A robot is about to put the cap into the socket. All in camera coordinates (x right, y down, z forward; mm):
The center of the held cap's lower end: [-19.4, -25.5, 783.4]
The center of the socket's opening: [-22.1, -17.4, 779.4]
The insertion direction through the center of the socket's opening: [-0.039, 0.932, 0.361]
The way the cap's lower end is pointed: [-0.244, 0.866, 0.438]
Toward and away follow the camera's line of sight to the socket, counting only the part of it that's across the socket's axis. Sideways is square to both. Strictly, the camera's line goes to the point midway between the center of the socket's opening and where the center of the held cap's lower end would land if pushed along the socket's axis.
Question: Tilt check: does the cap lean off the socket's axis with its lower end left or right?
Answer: Left
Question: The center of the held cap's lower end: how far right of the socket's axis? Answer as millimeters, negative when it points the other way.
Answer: 2.5
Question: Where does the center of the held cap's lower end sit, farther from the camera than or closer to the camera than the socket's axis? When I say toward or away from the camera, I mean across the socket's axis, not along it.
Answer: Farther
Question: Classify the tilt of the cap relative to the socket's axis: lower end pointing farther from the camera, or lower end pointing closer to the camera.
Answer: Farther
